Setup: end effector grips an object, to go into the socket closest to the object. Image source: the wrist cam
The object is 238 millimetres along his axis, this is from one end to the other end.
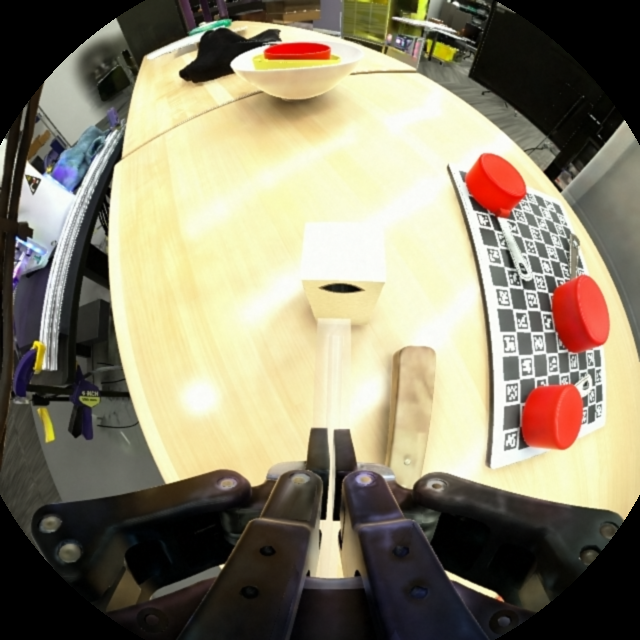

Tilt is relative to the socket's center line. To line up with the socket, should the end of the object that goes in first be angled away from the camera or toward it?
away
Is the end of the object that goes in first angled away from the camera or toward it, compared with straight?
toward
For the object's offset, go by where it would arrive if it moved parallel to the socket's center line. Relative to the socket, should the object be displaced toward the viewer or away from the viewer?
Away from the viewer
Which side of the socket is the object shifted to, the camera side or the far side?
The camera side, 5.1 mm.
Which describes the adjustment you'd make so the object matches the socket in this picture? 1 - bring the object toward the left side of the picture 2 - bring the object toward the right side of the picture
2
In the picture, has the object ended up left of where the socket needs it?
Yes
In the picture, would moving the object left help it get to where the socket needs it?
No
